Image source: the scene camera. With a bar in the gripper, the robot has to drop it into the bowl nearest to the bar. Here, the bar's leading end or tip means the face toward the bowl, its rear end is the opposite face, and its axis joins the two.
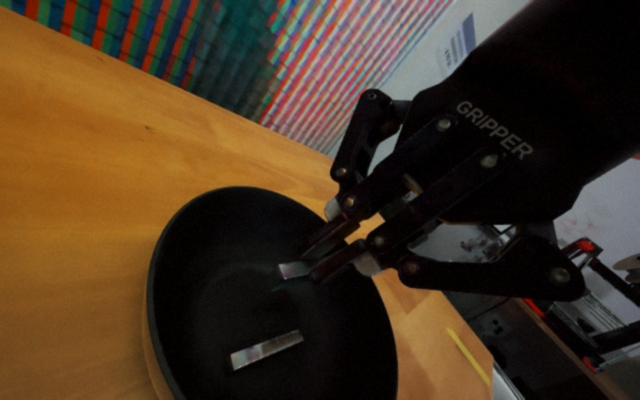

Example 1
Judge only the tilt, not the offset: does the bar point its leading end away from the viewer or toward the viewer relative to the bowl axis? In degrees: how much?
4.3 degrees away

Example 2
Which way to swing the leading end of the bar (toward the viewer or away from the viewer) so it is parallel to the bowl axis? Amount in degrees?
4.3 degrees toward

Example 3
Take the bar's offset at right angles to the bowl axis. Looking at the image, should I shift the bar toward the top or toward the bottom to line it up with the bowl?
Shift it toward the bottom of the image.

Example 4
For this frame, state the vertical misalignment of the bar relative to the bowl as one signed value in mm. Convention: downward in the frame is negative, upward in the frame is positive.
+1 mm

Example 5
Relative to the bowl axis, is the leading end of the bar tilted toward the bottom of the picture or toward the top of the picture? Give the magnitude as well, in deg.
0.6 degrees up

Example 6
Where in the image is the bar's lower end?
[304, 275]

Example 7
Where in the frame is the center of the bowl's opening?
[304, 277]

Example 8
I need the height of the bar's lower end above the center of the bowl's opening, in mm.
3

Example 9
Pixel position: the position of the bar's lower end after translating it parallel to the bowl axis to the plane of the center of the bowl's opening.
[302, 277]
